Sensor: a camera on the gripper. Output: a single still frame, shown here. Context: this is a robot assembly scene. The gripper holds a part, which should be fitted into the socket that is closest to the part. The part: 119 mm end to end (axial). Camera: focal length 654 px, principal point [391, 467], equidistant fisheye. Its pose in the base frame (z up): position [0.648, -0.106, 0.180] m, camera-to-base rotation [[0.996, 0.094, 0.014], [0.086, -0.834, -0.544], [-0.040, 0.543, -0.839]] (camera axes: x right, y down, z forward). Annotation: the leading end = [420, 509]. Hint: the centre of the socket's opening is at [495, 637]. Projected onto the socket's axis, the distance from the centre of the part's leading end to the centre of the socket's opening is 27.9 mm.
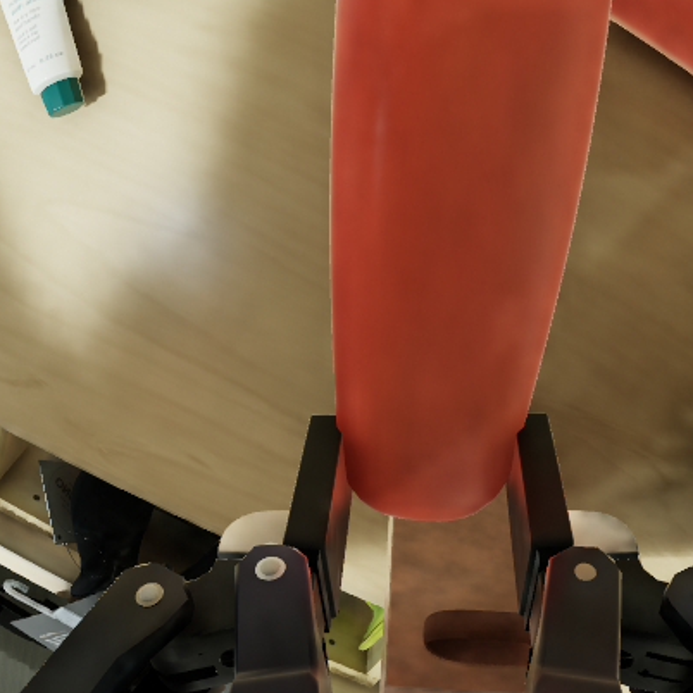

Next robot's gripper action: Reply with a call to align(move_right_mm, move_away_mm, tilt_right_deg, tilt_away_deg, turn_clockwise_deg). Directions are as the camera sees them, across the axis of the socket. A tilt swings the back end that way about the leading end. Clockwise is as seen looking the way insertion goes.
align(23.0, -7.1, 0, 4, 0)
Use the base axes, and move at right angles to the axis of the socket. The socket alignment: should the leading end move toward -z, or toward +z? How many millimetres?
11.0 mm +z
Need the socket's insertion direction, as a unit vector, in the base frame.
[0.00, -1.00, 0.00]
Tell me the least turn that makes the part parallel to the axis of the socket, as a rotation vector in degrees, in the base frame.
[-4, 0, -1]
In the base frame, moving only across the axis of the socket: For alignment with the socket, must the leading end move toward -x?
no
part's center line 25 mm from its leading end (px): [431, 414]
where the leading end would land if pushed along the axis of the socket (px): [407, 598]
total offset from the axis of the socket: 24.1 mm
